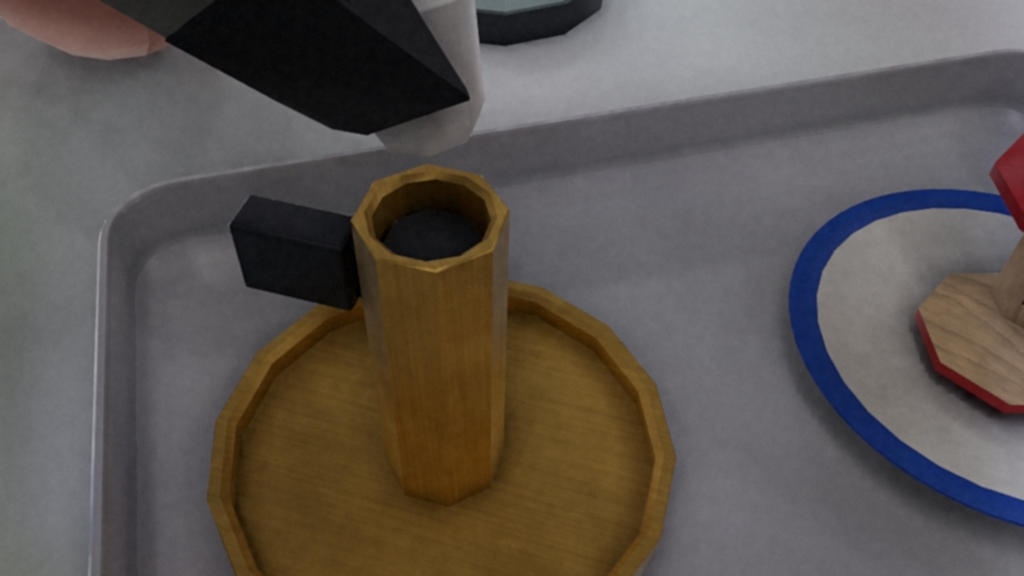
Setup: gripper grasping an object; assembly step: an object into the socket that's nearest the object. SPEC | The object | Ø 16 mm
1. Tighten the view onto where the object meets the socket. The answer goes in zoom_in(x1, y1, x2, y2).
zoom_in(250, 60, 560, 370)
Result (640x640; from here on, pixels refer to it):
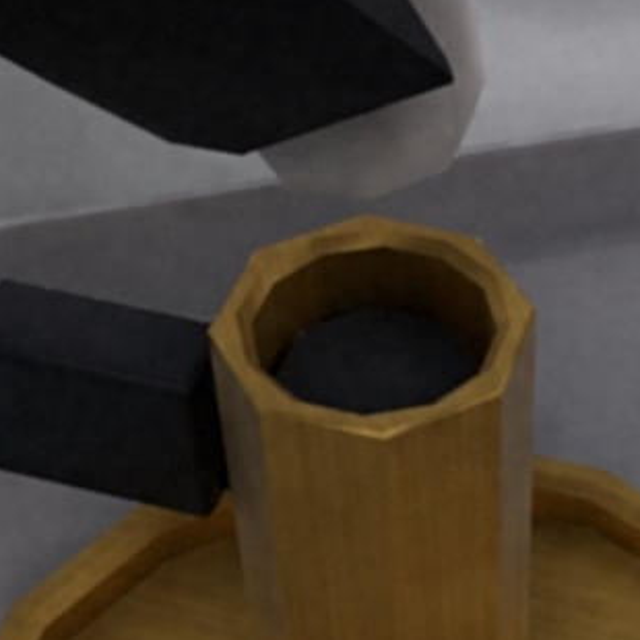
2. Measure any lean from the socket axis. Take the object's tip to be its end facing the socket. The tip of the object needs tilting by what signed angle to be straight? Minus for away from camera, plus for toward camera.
-1.7°
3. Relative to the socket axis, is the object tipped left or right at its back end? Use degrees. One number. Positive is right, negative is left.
-4.7
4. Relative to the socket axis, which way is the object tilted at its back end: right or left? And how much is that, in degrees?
4.7° left
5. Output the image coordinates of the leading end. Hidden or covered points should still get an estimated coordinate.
[363, 134]
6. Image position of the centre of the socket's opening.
[373, 317]
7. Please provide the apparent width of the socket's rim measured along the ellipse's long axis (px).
254
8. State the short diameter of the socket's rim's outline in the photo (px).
173
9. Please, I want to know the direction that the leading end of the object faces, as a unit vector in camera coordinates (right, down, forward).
[0.06, 0.69, 0.72]
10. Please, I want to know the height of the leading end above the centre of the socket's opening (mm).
17.5
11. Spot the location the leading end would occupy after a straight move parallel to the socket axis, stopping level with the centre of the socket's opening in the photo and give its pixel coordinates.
[374, 321]
